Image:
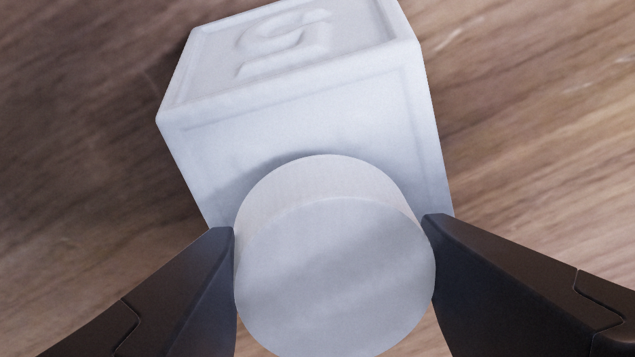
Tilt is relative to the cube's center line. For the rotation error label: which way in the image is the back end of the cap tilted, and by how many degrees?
Right, 6°
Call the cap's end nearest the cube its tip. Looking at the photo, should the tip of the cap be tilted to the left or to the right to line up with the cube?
To the right.
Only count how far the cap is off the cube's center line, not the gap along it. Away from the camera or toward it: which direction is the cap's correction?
Toward the camera.
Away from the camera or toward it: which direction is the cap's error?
Away from the camera.
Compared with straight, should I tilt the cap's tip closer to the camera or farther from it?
Closer to the camera.
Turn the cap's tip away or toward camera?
toward
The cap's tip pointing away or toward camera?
away
